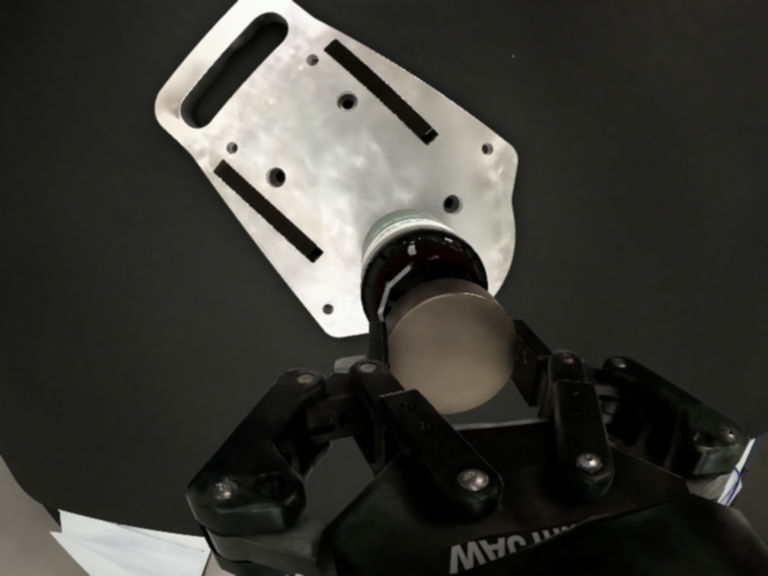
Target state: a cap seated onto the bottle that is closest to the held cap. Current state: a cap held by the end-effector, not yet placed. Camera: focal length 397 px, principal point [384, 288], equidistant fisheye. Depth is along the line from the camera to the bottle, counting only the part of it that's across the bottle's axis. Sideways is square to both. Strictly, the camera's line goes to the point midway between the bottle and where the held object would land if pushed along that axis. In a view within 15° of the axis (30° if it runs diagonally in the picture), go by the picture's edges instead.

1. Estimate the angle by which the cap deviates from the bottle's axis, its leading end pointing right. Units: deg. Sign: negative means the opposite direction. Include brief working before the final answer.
Leading end at [445, 338]
10 mm back along its center line: [449, 349]
If it were straight, that would be at [449, 349]
The difference has a component of 0.8 px left
At about 2.47 px/mm, that's 0.8 / 2.47 = 0.3 mm
Its rear end leans asin(0.3 / 10) = 2° that way, so its leading end points right
Final answer: 2

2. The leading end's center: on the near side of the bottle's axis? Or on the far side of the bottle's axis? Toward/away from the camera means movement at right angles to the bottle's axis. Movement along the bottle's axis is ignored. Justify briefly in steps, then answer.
Leading end at [445, 338], bottle at [435, 313]
Gap along the axis ≈ 2.9 mm
Pushed straight on, it lands at [443, 335]
Its miss has a component of 23.8 px to the far side
Scale that way ≈ 2.1 px/mm
Offset = 23.8 / 2.1 = 11.3 mm
Final answer: Far side

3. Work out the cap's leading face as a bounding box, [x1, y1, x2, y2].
[381, 278, 505, 391]

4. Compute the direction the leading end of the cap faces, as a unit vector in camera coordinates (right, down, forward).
[-0.02, -0.33, 0.94]

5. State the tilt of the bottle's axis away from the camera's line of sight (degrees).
24°
